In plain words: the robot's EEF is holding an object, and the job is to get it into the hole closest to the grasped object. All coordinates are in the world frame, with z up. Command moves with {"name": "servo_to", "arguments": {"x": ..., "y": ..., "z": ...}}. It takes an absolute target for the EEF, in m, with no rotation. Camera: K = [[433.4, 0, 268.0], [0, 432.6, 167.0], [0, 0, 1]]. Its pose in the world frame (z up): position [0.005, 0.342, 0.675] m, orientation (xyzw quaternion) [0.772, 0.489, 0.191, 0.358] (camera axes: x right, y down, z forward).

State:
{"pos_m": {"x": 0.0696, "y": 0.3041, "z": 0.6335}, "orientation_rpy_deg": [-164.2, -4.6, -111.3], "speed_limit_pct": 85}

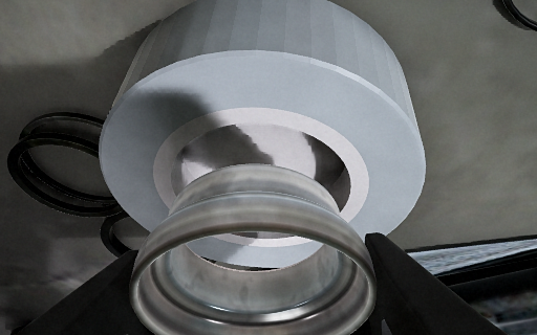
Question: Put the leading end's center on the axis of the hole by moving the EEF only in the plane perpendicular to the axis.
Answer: {"name": "servo_to", "arguments": {"x": 0.0744, "y": 0.3018, "z": 0.6335}}

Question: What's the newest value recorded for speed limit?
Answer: 85%
